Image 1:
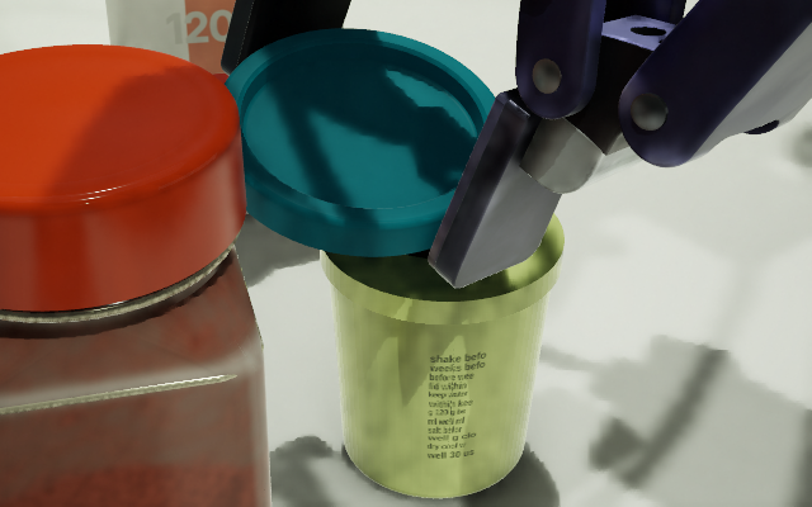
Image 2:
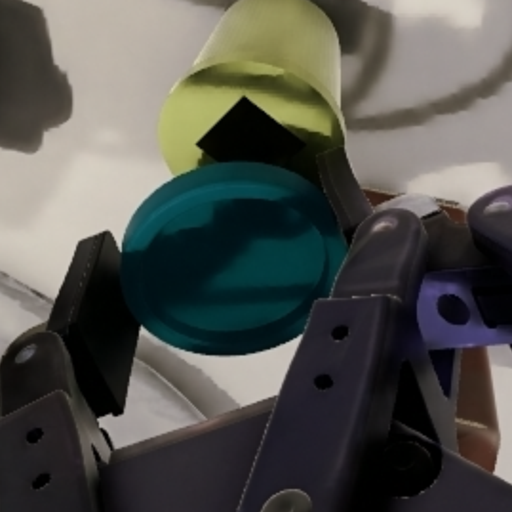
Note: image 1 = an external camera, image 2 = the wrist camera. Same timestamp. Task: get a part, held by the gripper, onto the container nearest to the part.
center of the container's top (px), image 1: x=441, y=231
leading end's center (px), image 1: x=359, y=149
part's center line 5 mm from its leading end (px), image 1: x=362, y=128
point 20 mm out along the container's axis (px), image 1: x=445, y=136
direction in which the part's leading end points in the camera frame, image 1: [-0.13, 0.67, 0.73]
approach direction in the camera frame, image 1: [-0.02, 0.84, 0.55]
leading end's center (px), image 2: x=233, y=252
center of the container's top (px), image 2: x=249, y=144
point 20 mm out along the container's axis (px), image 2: x=235, y=197
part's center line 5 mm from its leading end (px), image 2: x=235, y=268
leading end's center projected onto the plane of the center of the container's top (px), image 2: x=247, y=197
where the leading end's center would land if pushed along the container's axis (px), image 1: x=360, y=245
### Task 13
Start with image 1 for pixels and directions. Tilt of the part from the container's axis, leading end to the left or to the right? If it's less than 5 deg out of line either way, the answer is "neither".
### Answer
left
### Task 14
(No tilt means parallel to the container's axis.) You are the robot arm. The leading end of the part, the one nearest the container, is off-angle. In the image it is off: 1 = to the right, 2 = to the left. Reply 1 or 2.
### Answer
2
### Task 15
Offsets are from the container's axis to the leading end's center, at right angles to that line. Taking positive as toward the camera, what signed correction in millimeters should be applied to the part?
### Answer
-5 mm
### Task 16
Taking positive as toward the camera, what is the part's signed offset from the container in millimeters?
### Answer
+5 mm
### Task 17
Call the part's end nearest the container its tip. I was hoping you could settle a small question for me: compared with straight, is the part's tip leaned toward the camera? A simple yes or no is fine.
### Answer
No
